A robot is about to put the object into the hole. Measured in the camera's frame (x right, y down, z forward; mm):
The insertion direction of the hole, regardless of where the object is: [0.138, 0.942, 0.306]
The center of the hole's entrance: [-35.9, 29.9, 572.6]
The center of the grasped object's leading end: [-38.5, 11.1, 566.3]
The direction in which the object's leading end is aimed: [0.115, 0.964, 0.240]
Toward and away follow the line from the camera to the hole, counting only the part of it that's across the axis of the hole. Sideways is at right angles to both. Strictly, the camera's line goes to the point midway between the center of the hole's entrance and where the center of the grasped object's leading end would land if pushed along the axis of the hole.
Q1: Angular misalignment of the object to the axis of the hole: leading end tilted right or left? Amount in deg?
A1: 2 deg left

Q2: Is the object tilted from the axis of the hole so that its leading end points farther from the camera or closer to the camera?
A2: Closer

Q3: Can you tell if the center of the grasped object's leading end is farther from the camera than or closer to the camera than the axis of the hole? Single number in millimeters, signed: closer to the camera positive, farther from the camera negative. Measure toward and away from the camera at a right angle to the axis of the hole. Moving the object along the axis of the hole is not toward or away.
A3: +0.1
